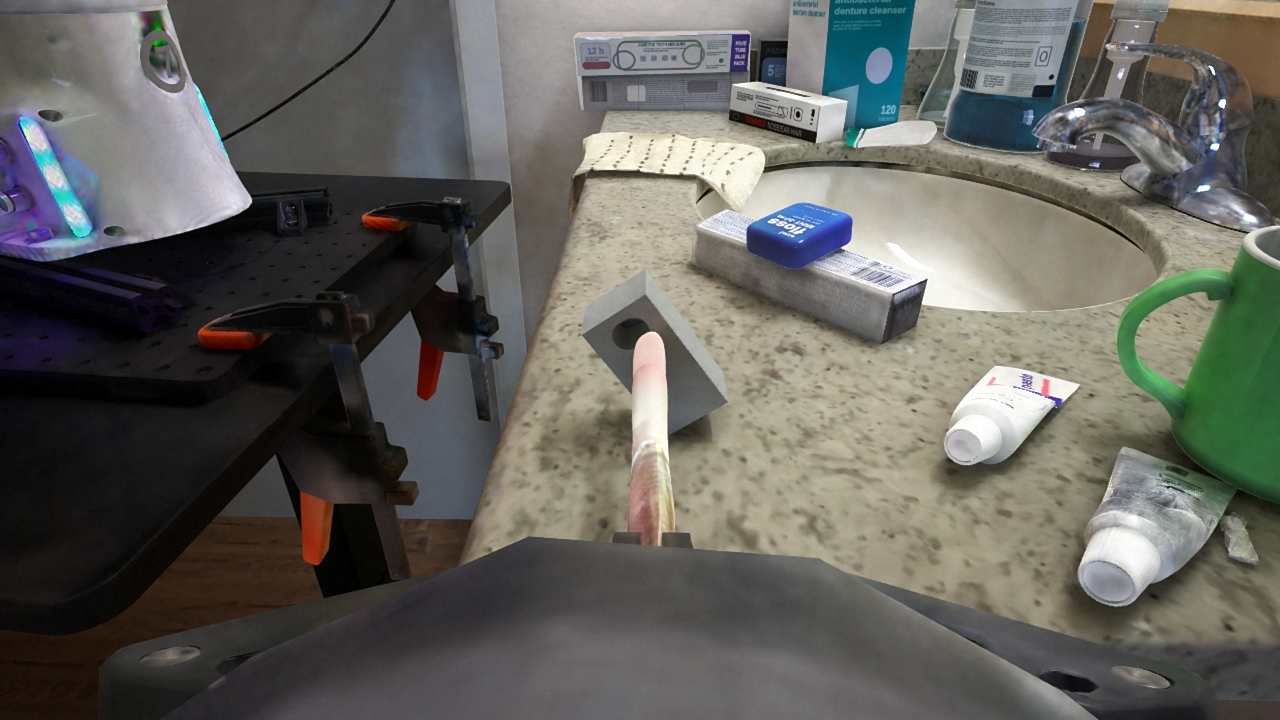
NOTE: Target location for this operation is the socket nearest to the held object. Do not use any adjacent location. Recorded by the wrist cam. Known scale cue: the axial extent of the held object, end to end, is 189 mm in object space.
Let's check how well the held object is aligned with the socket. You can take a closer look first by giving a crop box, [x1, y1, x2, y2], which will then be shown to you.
[600, 290, 730, 420]
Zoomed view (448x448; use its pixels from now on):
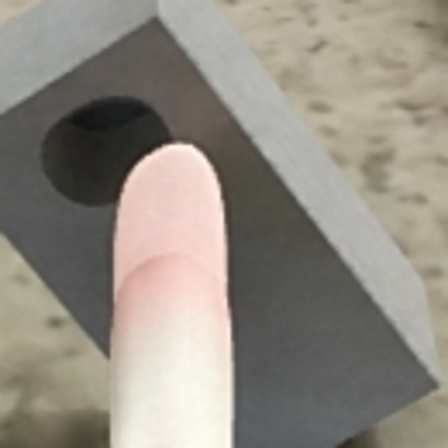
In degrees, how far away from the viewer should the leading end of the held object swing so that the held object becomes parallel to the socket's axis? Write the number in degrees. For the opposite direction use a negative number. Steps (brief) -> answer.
If it were straight, the held object would be seen about 28° from end-on
It's seen about 29° from end-on
Its rear end leans 29 - 28 = 1° away from the viewer, so its leading end points toward the viewer
Answer: 1
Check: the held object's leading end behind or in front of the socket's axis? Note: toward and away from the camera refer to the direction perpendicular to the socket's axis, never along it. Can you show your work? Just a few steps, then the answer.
Leading end at (169, 165), socket at (106, 151)
Gap along the axis ≈ 1.2 mm
Pushed straight in, it lands at (169, 160)
Its miss has a component of 7.9 px away from the viewer
Scale that way ≈ 7.9 px/mm
Offset = 7.9 / 7.9 = 1.0 mm
Answer: behind
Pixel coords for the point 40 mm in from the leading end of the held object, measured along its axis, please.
(169, 365)
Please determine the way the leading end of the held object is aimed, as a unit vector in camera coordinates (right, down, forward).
[0.01, -0.51, 0.86]
